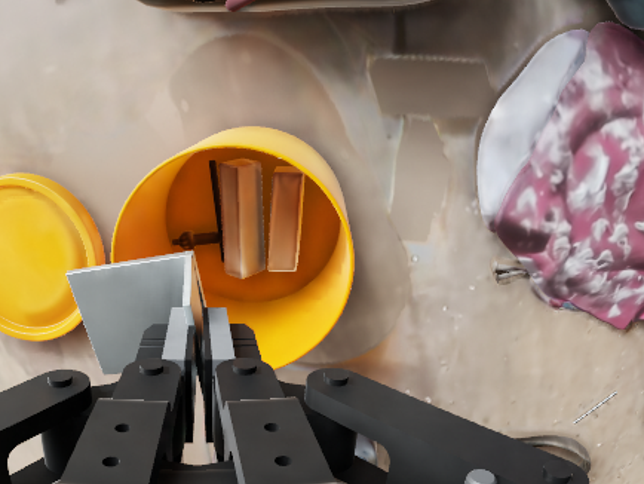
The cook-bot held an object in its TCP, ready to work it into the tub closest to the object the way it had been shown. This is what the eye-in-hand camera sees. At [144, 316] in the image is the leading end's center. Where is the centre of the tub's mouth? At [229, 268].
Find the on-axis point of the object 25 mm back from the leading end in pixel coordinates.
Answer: [135, 358]
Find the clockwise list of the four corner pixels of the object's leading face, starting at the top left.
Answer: [67, 271], [193, 247], [218, 358], [103, 376]
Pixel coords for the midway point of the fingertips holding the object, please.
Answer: [198, 349]
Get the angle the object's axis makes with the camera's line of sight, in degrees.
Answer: 29.2 degrees
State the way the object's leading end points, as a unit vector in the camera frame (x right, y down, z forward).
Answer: [-0.01, -0.39, 0.92]
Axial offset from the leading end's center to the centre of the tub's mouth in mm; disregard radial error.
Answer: 80.3 mm
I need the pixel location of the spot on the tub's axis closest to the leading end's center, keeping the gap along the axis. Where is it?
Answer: [185, 353]
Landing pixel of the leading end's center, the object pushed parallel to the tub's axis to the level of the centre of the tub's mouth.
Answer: [200, 241]
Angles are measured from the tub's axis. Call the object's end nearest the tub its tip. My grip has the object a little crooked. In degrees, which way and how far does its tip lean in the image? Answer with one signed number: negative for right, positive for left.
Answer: 11.9°
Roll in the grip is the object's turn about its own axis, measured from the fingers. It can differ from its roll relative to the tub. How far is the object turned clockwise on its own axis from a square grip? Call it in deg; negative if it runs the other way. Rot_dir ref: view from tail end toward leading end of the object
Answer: -11.5
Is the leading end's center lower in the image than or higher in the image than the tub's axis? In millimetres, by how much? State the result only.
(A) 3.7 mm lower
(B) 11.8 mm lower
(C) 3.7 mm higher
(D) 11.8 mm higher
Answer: D
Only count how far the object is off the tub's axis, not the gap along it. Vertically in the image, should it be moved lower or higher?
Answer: Lower
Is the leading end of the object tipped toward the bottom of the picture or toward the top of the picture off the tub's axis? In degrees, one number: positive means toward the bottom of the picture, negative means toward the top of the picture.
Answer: -3.0
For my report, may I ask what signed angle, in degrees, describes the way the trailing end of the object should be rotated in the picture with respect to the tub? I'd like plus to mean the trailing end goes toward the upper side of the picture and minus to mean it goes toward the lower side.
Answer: +3.0°
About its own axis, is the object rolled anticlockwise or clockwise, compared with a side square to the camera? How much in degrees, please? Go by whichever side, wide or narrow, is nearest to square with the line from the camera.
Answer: Anticlockwise, 25.4 degrees
